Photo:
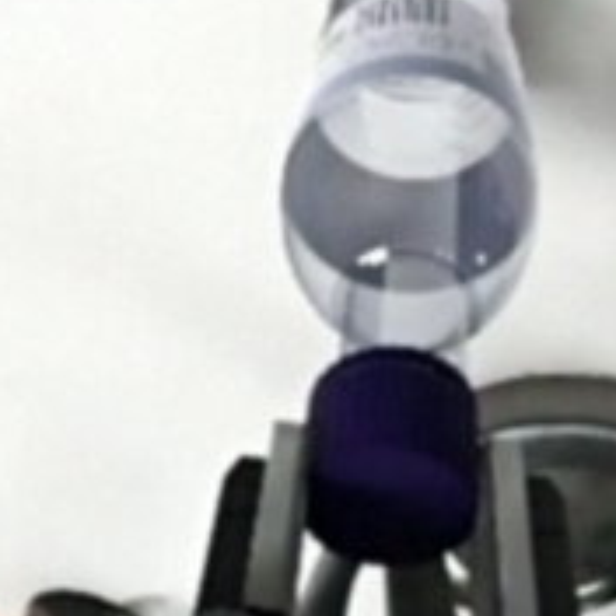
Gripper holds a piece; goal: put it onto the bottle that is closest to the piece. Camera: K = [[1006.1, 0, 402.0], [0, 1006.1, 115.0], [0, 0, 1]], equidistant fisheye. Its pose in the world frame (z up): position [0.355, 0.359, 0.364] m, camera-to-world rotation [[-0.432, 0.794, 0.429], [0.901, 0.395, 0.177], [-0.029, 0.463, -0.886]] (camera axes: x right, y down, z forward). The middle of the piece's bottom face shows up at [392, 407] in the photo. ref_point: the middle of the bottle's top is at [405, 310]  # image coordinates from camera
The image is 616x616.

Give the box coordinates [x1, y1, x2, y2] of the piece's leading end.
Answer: [308, 342, 478, 465]
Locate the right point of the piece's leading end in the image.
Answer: [478, 410]
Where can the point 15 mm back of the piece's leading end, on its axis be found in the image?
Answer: [390, 469]
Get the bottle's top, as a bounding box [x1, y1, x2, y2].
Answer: [330, 249, 480, 366]
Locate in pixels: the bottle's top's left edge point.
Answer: [329, 307]
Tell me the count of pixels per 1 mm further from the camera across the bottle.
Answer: 3.8
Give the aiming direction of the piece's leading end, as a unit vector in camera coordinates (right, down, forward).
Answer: [0.02, -0.45, 0.89]
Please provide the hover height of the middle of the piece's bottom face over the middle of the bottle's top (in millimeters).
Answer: 34.4
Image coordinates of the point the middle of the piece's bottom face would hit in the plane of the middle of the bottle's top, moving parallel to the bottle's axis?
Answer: [398, 289]
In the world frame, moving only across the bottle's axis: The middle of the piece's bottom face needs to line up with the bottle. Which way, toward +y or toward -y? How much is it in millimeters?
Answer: 3.6 mm +y
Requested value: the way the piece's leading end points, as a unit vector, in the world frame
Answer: [0.02, 0.00, -1.00]
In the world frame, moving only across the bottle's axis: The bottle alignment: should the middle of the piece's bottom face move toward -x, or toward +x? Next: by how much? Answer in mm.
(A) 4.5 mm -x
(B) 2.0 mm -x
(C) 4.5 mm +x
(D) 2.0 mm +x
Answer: C
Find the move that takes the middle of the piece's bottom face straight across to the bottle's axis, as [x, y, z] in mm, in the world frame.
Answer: [4.5, 3.6, 0.0]
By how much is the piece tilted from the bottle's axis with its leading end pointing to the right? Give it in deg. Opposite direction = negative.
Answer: -1
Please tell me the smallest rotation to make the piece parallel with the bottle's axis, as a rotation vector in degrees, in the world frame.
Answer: [0, 1, 0]
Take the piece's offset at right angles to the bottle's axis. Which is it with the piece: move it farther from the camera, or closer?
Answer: Move it farther from the camera, 5.6 mm.
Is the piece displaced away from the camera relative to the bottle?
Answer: No
